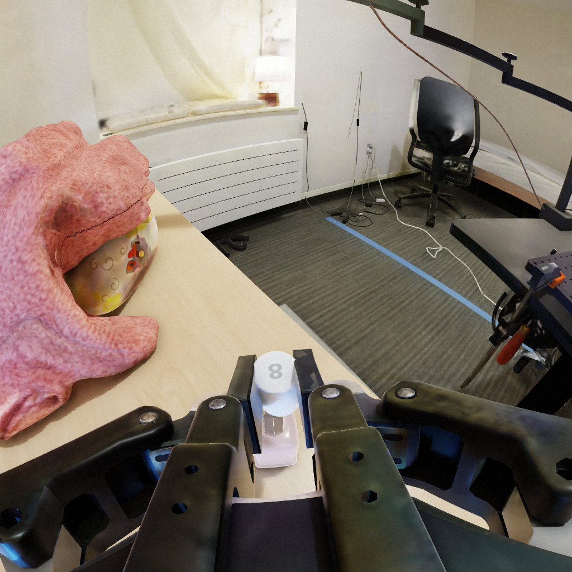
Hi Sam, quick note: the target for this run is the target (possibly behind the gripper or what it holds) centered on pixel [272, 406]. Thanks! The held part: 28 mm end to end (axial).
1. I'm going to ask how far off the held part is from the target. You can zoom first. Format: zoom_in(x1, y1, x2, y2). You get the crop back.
zoom_in(210, 330, 340, 460)
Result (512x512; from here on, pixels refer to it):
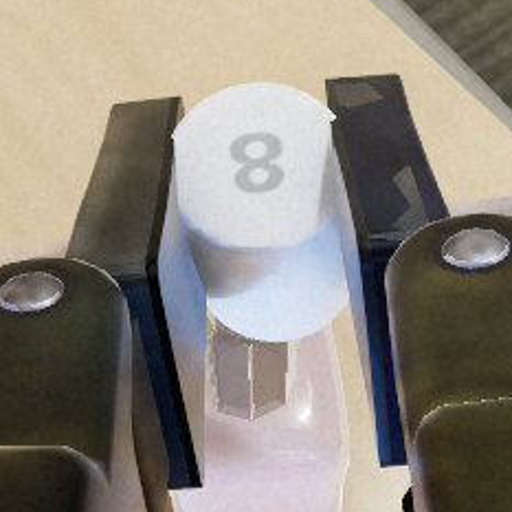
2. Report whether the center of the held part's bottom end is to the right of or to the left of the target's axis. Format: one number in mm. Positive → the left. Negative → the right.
-3.9
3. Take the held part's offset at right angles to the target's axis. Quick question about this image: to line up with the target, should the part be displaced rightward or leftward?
It should be displaced leftward.
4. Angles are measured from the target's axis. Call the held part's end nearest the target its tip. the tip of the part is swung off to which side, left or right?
right
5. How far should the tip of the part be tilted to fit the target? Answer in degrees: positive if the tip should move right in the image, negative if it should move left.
-4°
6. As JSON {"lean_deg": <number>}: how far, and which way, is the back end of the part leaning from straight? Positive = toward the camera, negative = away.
{"lean_deg": 9}
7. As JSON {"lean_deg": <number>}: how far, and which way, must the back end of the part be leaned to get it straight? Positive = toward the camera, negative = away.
{"lean_deg": -9}
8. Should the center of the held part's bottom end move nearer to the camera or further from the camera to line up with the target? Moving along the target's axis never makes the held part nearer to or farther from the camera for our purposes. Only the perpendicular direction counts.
Further
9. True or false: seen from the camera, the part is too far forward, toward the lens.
True
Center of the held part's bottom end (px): [276, 265]
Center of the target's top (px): [243, 301]
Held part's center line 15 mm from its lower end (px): [267, 215]
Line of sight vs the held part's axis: 20°
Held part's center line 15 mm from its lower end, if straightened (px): [276, 193]
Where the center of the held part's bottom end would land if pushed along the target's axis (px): [276, 329]
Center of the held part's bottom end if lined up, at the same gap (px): [240, 235]
